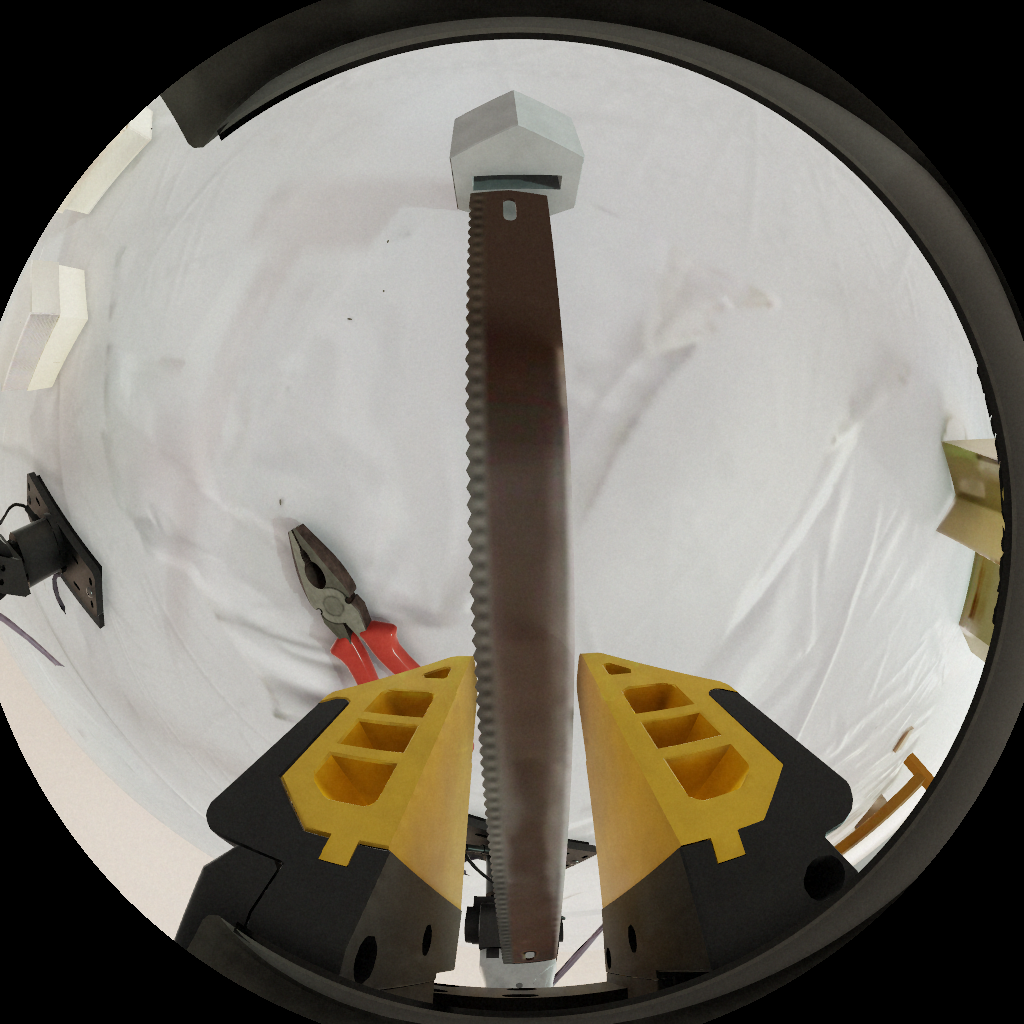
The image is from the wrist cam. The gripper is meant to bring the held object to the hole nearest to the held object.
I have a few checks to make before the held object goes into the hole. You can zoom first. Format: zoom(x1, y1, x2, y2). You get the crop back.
zoom(360, 110, 640, 390)
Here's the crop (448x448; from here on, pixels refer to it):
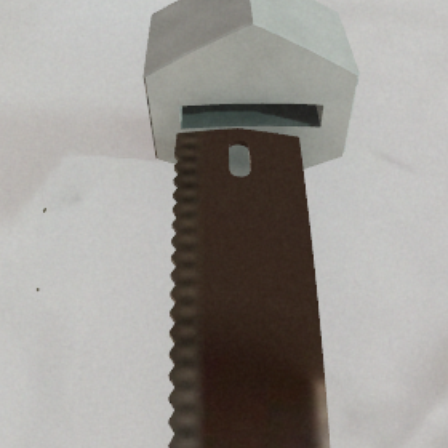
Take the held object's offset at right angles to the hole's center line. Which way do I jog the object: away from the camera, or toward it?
away
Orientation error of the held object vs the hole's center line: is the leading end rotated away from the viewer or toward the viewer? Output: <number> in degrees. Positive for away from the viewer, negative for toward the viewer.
-3
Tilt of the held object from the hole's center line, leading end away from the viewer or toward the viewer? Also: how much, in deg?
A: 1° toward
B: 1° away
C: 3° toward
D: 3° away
C
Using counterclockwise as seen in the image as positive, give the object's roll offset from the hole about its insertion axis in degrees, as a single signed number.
-4
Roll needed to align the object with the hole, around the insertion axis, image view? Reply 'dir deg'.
ccw 4
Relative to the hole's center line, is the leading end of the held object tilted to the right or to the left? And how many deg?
1° right
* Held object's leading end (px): [238, 130]
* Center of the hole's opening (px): [251, 115]
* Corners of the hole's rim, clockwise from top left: [178, 106], [323, 104], [320, 127], [181, 129]
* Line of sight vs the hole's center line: 35°
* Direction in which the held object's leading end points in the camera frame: [-0.03, -1.00, 0.03]
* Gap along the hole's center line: 9 mm
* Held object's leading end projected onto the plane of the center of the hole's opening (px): [236, 108]
